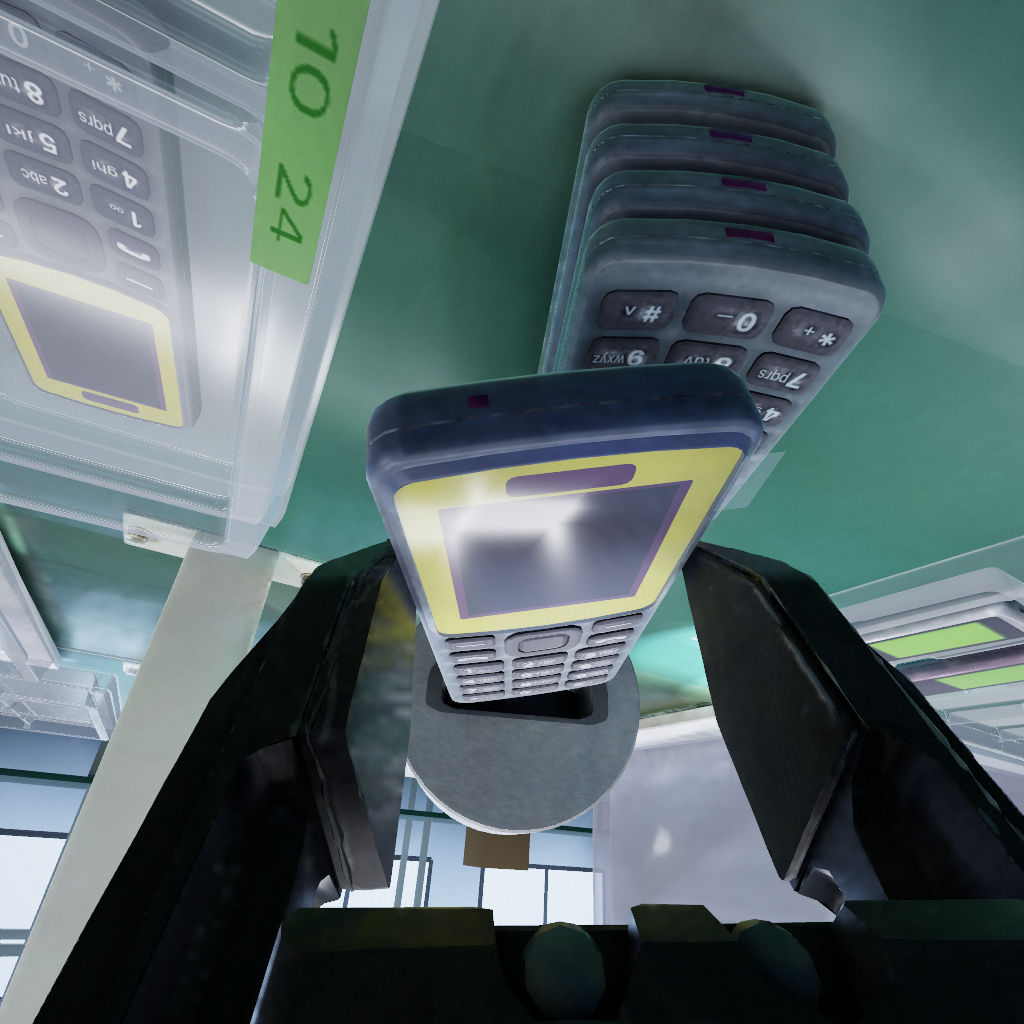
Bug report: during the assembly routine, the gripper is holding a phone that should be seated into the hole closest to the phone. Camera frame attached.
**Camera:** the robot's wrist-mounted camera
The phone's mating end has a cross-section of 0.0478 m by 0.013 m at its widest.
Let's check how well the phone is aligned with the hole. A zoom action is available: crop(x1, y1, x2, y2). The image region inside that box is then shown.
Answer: crop(400, 340, 910, 850)
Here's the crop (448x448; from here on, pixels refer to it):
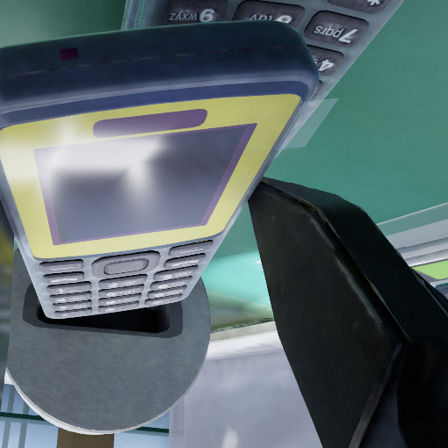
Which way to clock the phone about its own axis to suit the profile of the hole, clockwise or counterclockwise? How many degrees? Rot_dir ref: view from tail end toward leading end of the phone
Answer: Clockwise, 12°
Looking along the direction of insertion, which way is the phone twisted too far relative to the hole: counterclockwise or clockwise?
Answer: counterclockwise
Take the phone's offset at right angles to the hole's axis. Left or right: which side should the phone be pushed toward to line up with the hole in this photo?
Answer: left
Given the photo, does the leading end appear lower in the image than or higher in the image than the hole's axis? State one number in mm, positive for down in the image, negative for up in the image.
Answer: +0.1
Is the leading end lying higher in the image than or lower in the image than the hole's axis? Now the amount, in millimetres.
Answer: Lower, 0.1 mm
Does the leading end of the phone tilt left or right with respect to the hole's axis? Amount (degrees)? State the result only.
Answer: Right, 5°
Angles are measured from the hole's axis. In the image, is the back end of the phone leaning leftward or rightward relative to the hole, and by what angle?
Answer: Leftward, 5°
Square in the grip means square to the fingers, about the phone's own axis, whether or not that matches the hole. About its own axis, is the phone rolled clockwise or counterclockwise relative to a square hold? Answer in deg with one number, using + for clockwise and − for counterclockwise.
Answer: -8
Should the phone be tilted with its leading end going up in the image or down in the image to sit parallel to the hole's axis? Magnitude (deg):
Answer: 0°
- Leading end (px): (114, 297)
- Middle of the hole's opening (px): (104, 308)
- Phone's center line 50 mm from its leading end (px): (121, 247)
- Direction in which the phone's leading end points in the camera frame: [-0.01, 0.51, 0.86]
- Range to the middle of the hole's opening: 19.4 cm
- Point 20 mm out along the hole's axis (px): (109, 294)
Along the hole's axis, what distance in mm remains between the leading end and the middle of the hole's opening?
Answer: Can't tell exactly from nearly end-on: probably 10 to 31 mm. A look from the side would settle it.
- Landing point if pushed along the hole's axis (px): (109, 308)
